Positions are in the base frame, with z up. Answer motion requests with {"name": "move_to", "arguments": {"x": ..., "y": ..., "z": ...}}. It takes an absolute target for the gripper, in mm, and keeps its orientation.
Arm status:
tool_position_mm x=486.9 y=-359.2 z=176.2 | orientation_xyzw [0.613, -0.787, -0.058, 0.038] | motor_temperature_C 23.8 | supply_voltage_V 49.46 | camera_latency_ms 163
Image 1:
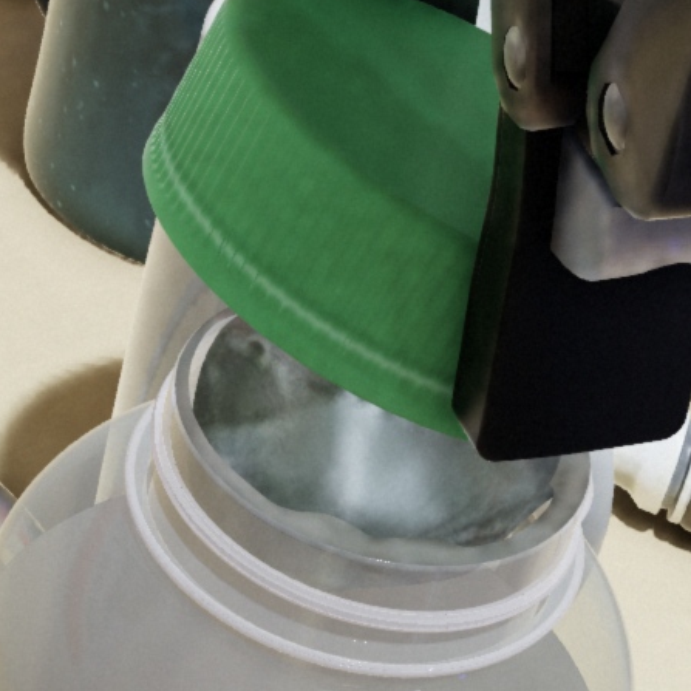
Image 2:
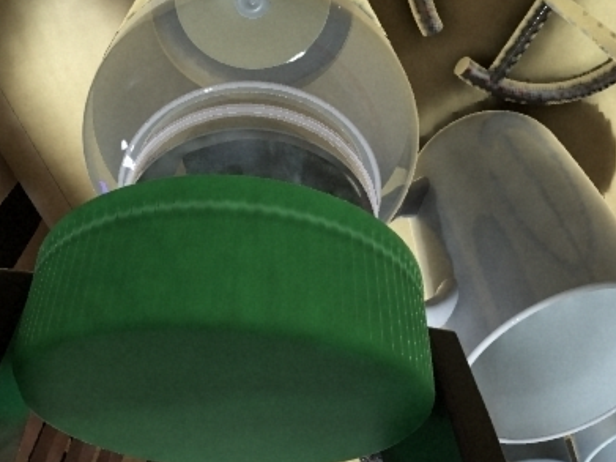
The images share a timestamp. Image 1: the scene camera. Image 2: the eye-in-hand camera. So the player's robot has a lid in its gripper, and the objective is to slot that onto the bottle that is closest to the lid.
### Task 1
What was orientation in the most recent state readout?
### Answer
[0.613, -0.787, -0.058, 0.038]
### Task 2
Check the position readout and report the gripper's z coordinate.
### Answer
176.2
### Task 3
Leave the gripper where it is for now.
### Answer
{"name": "move_to", "arguments": {"x": 486.9, "y": -359.2, "z": 176.2}}
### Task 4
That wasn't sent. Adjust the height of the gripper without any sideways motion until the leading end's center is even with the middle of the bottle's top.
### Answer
{"name": "move_to", "arguments": {"x": 486.9, "y": -359.2, "z": 152.9}}
